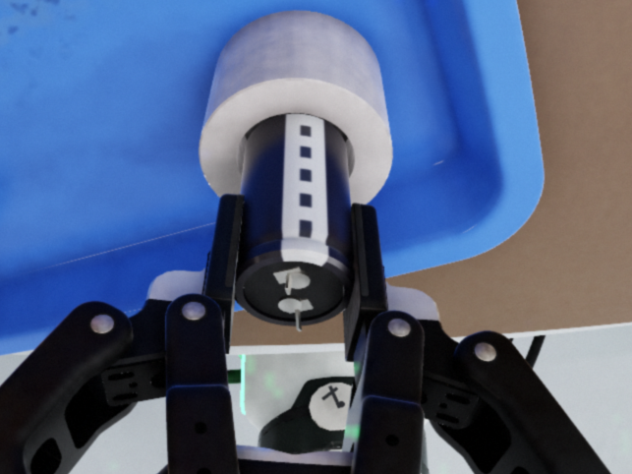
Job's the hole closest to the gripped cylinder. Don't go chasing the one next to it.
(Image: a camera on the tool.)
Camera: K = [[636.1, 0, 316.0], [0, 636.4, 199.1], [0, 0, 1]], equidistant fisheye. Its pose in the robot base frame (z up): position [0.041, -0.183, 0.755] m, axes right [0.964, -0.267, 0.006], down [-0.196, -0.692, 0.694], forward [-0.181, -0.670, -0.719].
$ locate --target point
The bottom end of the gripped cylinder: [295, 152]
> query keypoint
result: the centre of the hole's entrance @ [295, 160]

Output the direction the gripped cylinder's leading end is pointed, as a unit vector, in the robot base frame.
[0.00, 0.01, -1.00]

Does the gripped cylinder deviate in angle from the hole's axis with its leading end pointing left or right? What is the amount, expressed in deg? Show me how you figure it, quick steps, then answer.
Leading end at [295, 152]
50 mm back along its center line: [293, 286]
If it were straight, that would be at [292, 285]
The difference has a component of 1.6 px right
At about 4.12 px/mm, that's 1.6 / 4.12 = 0.4 mm
Its back end leans asin(0.4 / 50) = 0° that way
So: 0 degrees

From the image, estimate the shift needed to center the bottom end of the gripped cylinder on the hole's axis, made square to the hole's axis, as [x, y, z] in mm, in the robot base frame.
[-1.2, -3.6, 0.0]

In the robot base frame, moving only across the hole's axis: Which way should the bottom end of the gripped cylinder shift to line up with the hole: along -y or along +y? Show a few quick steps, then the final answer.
Move right ≈ 0.0 mm, along [0.95, -0.31, 0.00]
Move to the far side ≈ 3.8 mm, along [-0.31, -0.95, 0.00]
y: 0.0 × -0.31 + 3.8 × -0.95 = -3.6 mm
So: -y

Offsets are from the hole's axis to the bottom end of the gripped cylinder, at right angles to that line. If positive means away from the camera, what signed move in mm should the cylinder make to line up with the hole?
+3.8 mm

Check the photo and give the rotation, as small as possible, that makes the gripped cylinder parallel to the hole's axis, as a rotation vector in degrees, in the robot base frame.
[-1, 0, 0]

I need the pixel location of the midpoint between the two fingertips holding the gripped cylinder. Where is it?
[294, 225]

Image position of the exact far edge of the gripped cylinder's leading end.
[294, 189]

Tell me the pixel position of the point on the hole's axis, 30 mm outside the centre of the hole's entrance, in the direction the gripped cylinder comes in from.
[293, 233]

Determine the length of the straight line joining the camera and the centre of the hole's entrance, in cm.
19.3 cm

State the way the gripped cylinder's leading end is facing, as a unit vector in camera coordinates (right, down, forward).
[-0.01, -0.70, 0.71]

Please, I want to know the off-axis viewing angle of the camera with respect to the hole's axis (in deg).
41 degrees

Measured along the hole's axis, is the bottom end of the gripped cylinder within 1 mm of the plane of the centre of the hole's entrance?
yes

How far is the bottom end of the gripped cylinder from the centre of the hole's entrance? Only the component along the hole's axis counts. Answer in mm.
0.6 mm

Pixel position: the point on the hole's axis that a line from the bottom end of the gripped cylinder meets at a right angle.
[295, 162]

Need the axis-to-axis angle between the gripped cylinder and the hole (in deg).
1 degree
